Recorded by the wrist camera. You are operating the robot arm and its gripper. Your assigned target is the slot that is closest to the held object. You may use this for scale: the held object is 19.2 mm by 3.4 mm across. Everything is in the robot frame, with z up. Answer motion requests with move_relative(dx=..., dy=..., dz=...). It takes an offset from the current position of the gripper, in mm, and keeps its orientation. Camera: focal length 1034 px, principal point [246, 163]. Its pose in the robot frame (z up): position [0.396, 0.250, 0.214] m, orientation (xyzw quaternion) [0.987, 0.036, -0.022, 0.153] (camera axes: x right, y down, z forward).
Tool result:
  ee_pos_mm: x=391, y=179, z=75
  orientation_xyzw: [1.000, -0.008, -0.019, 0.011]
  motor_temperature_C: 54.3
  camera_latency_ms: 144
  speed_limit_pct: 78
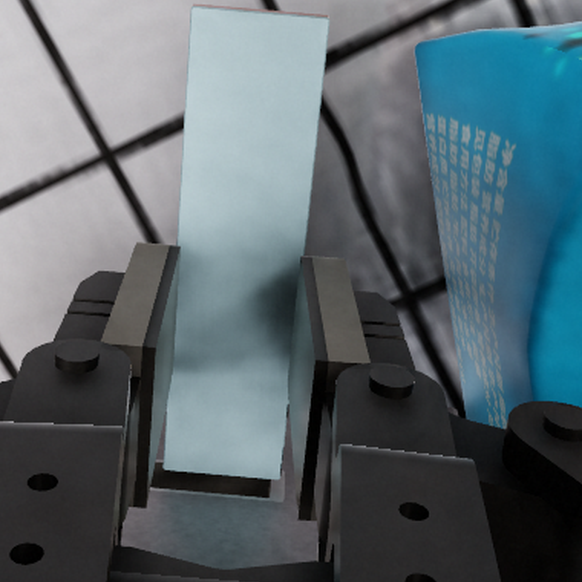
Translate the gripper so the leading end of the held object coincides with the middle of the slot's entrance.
move_relative(dx=-3, dy=-2, dz=0)
